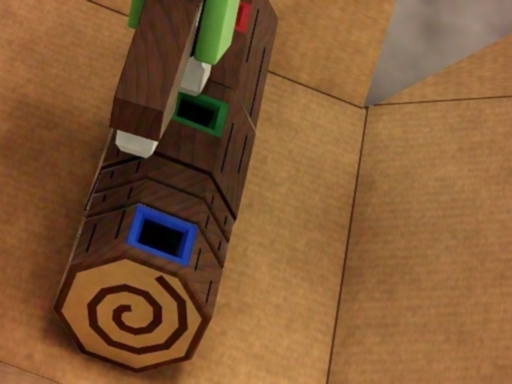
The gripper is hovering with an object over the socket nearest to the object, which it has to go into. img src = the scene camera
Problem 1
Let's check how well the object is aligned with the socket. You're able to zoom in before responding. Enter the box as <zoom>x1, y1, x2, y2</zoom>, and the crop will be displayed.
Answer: <zoom>120, 50, 240, 170</zoom>
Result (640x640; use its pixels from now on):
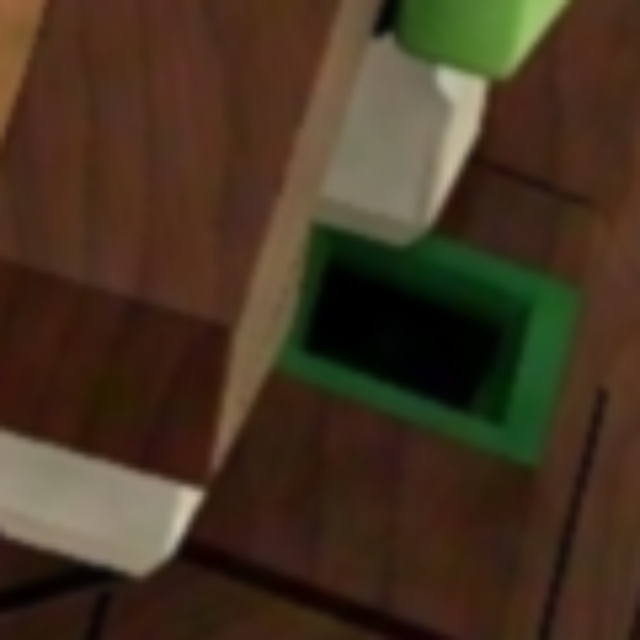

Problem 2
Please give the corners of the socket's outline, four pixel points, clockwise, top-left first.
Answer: [328, 226], [526, 303], [495, 420], [294, 342]

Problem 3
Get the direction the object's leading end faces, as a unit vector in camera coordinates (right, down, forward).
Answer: [-0.18, 0.76, 0.62]

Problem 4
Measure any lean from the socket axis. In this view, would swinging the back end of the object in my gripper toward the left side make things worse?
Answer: Yes

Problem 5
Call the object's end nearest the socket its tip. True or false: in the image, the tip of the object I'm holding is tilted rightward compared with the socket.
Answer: True

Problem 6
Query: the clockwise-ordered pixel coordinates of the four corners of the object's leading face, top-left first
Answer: [307, 134], [452, 177], [411, 259], [265, 215]

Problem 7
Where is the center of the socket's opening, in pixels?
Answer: [411, 323]

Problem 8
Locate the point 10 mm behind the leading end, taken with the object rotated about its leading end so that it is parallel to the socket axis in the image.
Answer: [410, 79]

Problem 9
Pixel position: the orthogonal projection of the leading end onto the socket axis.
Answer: [446, 243]

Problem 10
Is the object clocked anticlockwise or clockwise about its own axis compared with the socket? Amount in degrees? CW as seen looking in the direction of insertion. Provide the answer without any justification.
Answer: 6° clockwise

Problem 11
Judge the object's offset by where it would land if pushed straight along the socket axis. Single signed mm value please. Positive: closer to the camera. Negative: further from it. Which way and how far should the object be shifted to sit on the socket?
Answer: 1.0

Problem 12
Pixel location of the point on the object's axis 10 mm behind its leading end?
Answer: [382, 73]
